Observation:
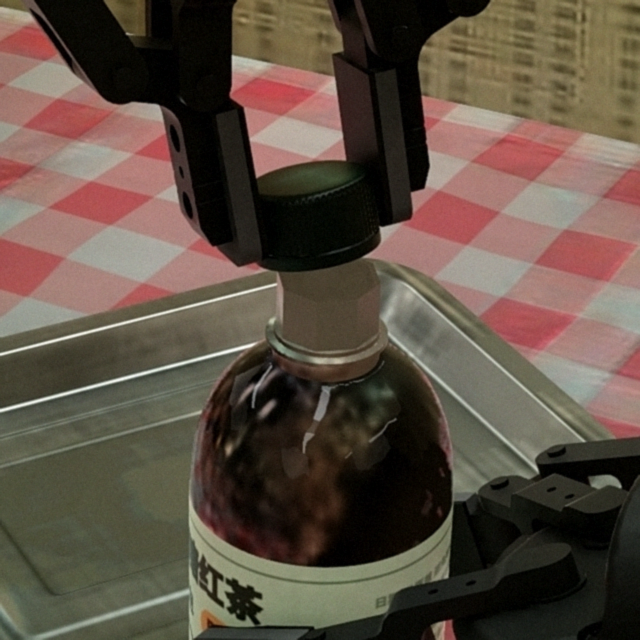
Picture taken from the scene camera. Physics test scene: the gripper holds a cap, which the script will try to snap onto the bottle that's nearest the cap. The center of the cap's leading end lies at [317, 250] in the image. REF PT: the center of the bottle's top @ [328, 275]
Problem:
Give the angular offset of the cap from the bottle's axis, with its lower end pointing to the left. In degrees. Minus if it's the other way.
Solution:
-11
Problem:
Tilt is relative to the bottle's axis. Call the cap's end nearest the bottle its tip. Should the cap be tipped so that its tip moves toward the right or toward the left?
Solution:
Its tip should move toward the left.
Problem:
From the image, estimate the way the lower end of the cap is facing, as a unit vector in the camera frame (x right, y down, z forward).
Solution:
[0.16, 0.93, 0.33]
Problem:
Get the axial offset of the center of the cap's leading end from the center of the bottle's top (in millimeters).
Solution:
7.8
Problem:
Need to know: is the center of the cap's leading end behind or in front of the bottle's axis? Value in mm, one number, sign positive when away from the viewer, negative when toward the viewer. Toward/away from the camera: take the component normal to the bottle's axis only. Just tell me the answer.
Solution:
-1.9
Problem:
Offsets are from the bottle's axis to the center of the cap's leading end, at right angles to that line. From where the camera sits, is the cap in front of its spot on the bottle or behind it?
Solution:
in front
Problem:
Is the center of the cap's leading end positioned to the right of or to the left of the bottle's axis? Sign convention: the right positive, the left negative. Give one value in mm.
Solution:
-2.6
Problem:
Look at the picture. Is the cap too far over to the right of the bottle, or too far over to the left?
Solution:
left
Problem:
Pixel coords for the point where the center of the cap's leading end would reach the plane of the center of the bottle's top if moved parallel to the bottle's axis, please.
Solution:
[317, 279]
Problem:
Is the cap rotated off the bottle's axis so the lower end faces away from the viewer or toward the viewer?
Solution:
toward
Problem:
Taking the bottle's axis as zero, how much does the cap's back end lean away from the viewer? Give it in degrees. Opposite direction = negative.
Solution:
+11
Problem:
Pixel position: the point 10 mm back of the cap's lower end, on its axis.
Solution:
[310, 208]
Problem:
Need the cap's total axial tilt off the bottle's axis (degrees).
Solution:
15
